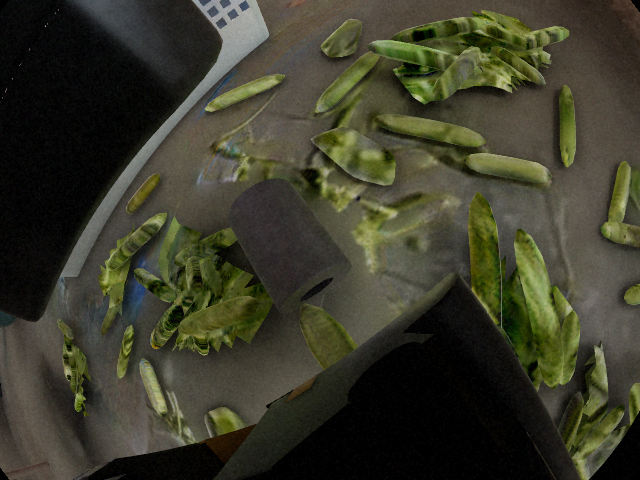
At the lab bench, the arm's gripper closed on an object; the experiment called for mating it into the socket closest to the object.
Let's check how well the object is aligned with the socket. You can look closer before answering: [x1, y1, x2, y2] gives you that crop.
[220, 260, 340, 380]
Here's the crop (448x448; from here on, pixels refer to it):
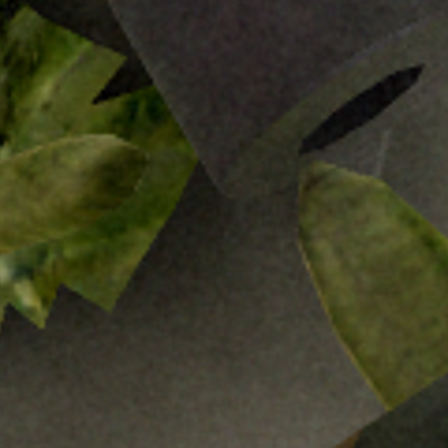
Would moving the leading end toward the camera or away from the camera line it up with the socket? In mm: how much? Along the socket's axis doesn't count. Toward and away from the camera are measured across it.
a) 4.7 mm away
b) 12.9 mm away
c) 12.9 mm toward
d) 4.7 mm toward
a
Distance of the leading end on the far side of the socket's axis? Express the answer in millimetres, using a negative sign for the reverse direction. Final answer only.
-4.7
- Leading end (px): [308, 166]
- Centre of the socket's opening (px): [361, 110]
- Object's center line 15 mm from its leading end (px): [404, 304]
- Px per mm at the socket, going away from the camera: 2.4
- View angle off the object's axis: 79.1°
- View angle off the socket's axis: 77.0°
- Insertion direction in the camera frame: [-0.55, -0.75, 0.36]
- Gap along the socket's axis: 2.7 mm
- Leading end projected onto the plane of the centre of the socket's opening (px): [291, 141]
